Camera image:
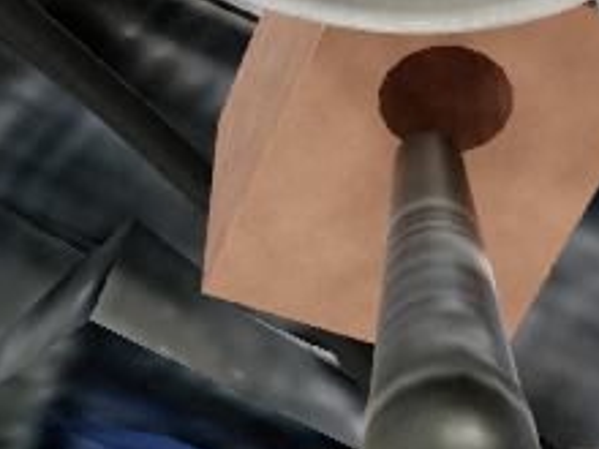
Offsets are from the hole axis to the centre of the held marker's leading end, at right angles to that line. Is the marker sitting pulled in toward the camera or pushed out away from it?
Pushed out away from the camera, 7.2 mm.

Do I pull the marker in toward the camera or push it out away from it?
Pull it in toward the camera, 7.2 mm.

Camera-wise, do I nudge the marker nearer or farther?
nearer

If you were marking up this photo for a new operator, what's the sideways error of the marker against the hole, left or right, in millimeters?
Left, 3.0 mm

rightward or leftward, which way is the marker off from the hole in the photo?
leftward

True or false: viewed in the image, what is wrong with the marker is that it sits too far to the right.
False

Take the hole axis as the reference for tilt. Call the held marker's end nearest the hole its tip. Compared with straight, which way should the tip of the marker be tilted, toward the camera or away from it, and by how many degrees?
Toward the camera, 17°

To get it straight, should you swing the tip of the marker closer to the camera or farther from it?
closer
